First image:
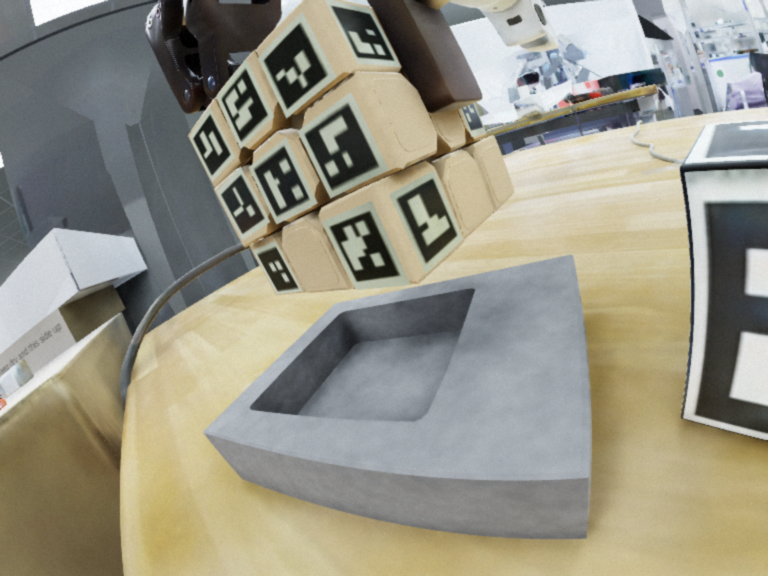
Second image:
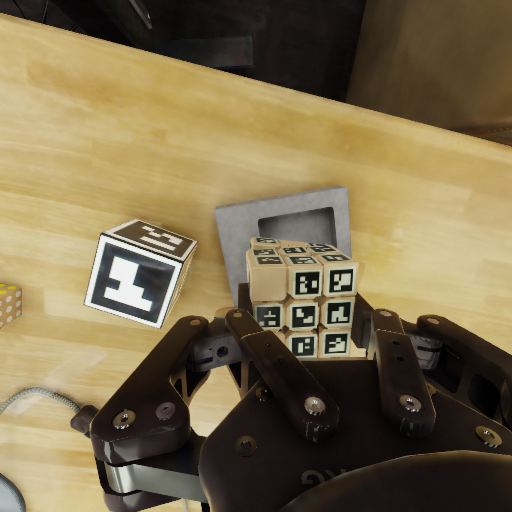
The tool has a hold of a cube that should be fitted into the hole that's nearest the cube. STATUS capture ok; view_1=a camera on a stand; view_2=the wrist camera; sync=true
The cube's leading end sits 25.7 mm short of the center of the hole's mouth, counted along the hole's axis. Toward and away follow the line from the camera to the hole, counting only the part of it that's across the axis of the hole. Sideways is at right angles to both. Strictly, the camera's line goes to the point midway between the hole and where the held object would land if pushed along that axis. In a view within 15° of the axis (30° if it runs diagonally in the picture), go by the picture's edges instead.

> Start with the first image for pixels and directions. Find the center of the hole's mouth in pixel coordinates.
(367, 347)
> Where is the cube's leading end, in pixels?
(397, 243)
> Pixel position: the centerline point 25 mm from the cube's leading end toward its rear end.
(361, 161)
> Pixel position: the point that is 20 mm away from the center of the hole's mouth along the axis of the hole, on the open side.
(339, 290)
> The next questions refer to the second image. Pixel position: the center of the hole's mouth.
(299, 249)
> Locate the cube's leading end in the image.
(285, 277)
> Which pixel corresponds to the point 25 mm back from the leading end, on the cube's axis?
(291, 291)
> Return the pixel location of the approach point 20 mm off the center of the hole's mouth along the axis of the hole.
(305, 256)
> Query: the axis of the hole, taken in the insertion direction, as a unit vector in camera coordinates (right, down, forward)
[-0.04, -0.30, 0.95]
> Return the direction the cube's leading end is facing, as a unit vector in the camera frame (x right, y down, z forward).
[-0.04, -0.29, 0.96]
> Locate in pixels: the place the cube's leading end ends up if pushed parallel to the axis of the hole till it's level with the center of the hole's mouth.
(281, 265)
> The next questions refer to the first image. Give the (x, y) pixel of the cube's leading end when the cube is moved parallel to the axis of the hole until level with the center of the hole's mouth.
(428, 321)
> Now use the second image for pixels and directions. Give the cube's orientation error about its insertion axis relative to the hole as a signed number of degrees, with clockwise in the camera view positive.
15°
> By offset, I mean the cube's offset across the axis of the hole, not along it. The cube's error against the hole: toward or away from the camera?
Away
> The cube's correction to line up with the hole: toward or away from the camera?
Toward
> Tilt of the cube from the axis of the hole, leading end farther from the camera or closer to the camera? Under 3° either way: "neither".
neither
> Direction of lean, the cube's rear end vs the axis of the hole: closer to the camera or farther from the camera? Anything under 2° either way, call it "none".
none
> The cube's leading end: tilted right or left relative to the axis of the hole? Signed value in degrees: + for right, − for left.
-1
